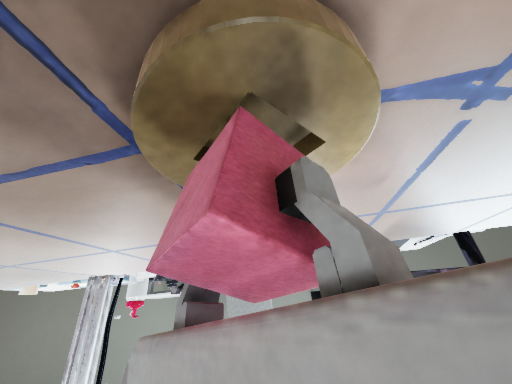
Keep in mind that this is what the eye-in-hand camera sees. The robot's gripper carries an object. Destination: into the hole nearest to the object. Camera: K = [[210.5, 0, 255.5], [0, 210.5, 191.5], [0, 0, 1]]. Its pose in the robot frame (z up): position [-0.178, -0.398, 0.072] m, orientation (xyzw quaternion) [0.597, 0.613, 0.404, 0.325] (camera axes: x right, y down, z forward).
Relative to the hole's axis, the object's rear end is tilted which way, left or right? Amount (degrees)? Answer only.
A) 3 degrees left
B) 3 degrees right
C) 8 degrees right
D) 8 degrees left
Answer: D
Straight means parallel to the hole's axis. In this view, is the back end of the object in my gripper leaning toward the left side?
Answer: Yes
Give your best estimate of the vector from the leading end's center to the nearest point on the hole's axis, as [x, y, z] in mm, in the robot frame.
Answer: [3.0, 4.8, 0.0]
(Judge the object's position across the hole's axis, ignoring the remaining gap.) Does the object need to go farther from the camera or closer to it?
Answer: Farther from the camera, by 4 mm.
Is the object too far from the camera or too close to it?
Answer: Too close to the camera, by 4 mm.
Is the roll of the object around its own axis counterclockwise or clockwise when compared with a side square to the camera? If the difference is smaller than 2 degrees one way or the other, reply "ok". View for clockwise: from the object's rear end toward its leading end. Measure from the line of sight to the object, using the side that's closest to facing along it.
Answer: Clockwise
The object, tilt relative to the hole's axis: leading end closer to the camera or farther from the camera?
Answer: Farther
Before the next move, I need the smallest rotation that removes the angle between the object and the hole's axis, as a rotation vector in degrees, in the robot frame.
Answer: [-10, 13, 0]
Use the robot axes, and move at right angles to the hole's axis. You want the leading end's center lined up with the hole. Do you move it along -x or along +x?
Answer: +x
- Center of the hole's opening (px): (258,150)
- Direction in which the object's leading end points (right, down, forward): [0.08, -0.74, 0.67]
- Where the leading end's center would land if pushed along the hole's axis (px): (250,148)
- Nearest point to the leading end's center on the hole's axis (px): (261,176)
